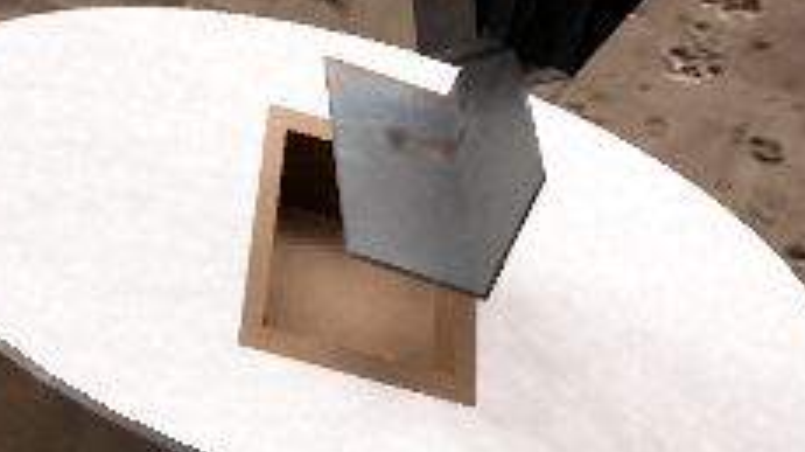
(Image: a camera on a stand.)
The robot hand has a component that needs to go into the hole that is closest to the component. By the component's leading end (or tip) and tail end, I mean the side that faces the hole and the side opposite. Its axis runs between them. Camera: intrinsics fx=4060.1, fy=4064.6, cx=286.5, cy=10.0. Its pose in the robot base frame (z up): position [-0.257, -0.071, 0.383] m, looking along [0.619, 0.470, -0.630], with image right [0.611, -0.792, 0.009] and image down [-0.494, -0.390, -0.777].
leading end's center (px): (401, 175)
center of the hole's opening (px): (365, 246)
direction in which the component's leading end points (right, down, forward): [-0.38, 0.83, 0.41]

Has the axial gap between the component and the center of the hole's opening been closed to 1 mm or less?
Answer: no
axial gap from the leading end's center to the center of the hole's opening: 0.0106 m
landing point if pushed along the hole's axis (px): (376, 252)

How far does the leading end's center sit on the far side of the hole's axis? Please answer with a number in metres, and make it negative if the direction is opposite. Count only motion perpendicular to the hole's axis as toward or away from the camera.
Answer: -0.0008

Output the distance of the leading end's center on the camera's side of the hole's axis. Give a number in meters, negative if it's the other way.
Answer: 0.0008

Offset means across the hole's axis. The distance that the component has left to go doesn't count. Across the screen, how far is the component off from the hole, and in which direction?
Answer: 1.5 mm to the right

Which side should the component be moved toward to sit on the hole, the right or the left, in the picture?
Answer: left

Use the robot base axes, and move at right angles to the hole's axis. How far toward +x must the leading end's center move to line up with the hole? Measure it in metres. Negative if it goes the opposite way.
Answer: 0.0001

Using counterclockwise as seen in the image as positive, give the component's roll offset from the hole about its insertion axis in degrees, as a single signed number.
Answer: 7

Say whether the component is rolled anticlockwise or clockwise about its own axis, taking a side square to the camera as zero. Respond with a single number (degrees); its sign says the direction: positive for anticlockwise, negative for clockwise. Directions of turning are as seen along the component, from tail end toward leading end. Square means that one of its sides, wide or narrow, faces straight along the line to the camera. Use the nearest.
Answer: 16

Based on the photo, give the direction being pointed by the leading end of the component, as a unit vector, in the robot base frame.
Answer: [-0.39, 0.17, -0.91]

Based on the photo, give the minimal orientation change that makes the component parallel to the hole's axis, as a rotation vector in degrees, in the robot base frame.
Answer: [-6, -3, 2]
